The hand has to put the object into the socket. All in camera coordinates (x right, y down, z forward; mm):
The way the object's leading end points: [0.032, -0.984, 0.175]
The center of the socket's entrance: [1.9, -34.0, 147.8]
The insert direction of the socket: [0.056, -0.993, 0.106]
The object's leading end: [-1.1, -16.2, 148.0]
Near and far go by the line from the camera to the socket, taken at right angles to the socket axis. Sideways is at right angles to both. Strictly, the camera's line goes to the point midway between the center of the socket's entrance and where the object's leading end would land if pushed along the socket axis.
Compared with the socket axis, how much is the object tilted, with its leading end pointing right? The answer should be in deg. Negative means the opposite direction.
-1
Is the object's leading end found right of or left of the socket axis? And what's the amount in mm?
Left, 2.0 mm
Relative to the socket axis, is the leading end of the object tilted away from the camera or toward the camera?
Away
